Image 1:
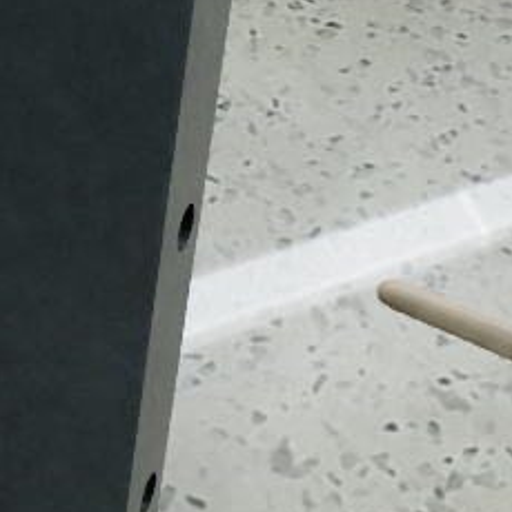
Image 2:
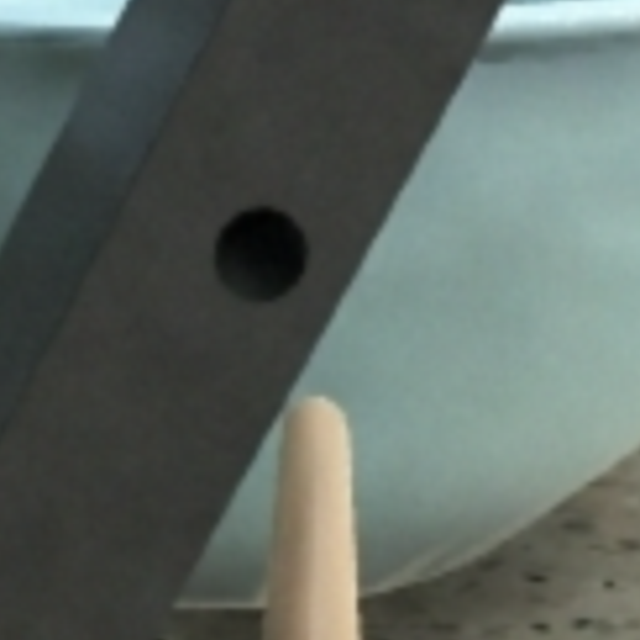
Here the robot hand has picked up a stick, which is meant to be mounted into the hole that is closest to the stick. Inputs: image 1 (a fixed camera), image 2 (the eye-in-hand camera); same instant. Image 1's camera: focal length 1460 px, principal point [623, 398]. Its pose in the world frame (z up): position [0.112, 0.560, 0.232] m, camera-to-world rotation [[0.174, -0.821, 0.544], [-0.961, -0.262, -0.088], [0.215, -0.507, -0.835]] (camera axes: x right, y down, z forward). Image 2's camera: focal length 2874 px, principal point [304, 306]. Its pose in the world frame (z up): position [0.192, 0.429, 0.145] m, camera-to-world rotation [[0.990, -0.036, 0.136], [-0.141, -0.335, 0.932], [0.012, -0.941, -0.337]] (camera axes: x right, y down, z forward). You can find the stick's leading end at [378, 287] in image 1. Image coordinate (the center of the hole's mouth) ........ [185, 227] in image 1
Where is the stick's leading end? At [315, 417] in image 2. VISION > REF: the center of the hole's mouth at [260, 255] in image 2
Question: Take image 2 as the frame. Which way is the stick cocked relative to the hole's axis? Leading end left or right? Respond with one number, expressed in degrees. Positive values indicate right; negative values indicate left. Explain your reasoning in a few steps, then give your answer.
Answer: Leading end at [315, 417]
20 mm back along its center line: [312, 567]
If it were straight, that would be at [373, 568]
The difference has a component of 57.0 px left
At about 20.31 px/mm, that's 57.0 / 20.31 = 2.8 mm
Its tail end leans asin(2.8 / 20) = 8° that way, so its leading end points right
So: +8
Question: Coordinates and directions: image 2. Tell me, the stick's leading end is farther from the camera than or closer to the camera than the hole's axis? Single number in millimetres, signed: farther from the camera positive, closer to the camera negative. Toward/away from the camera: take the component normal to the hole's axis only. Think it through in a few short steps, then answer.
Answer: Image 2: leading end at [315, 417], hole at [260, 255]
Image 1: leading end at [378, 287], hole at [185, 227]
Let g be the gap along the axis, d the offset away from image 2's camera, and s the offset to the right in image 2
s ≈ -0.5 mm
In image 2 it looks 9.4 mm out along the axis: 0.34 g + 0.94 d = 9.4
In image 1 it looks 23.3 mm out along the axis: 0.98 g + 0.21 d + 0.05 s = 23.3
Solving: g = 23.5 mm, d = 1.5 mm
So: +1.5
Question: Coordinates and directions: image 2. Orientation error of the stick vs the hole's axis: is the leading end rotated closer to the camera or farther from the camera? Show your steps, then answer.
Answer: Leading end at [315, 417]
20 mm back along its center line: [312, 567]
If it were straight, that would be at [373, 568]
The difference has a component of 21.4 px closer to the camera
At about 18.37 px/mm, that's 21.4 / 18.37 = 1.2 mm
Its tail end leans asin(1.2 / 20) = 3° that way, so its leading end points farther from the camera
So: farther
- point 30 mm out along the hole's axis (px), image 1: [430, 294]
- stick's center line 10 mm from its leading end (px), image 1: [454, 318]
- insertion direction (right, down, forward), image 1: [-0.96, -0.26, -0.09]
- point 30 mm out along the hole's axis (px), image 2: [331, 435]
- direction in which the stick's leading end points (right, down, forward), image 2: [0.01, -0.33, 0.94]
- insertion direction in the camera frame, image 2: [-0.14, -0.34, 0.93]
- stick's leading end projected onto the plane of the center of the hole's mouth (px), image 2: [261, 277]
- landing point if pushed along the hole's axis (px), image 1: [186, 234]
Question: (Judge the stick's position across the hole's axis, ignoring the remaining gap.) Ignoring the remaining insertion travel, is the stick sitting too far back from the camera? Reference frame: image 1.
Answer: Yes.
